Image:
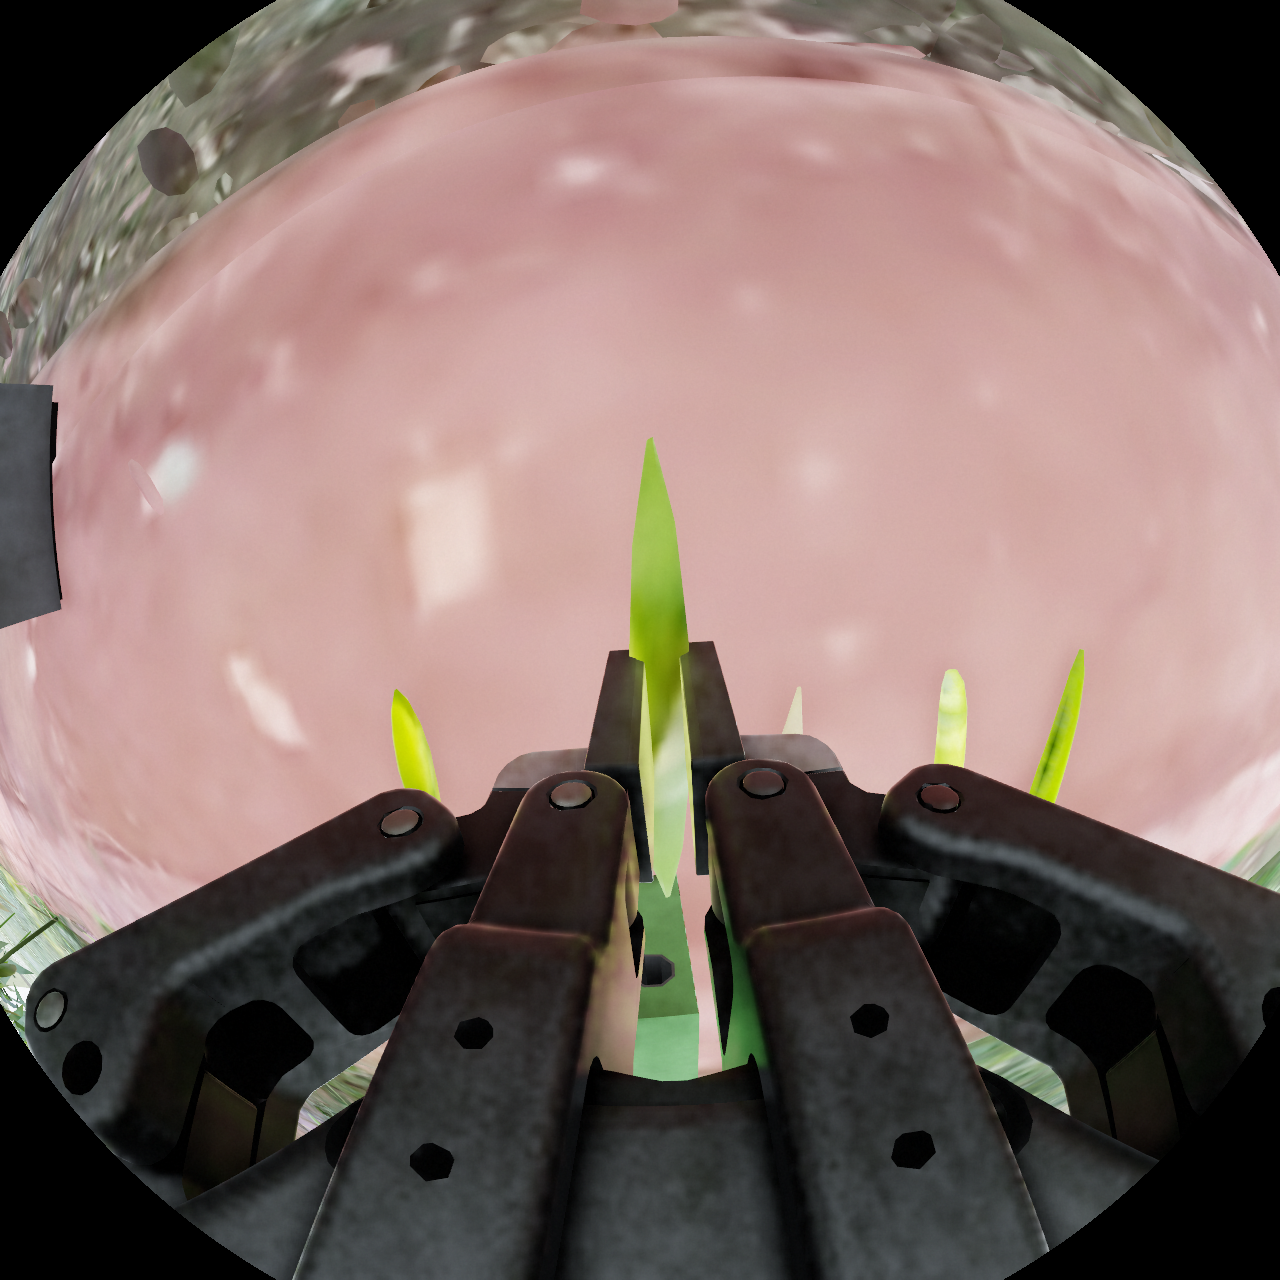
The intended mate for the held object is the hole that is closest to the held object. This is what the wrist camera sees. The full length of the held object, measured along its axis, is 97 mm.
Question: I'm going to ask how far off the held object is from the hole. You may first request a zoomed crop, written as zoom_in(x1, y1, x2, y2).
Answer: zoom_in(510, 770, 860, 1120)
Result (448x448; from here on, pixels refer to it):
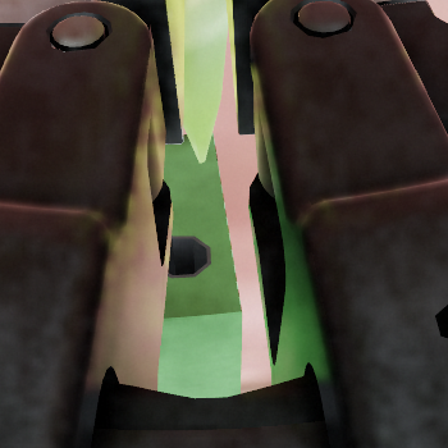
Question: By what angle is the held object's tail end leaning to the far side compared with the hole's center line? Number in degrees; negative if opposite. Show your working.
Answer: If it were straight, the held object would be seen about 46° from end-on
It's seen about 45° from end-on
Its tail end leans 46 - 45 = 1° to the near side, so its leading end points to the far side
=> -1
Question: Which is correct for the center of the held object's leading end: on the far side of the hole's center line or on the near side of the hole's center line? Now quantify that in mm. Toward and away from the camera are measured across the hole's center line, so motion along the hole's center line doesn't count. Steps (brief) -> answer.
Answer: Leading end at (201, 162), hole at (181, 256)
Gap along the axis ≈ 35.5 mm
Pushed straight in, it lands at (207, 274)
Its miss has a component of 20.1 px to the near side
Scale that way ≈ 3.42 px/mm
Offset = 20.1 / 3.42 = 5.9 mm
=> near side, 5.9 mm
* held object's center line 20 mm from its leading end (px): (198, 78)
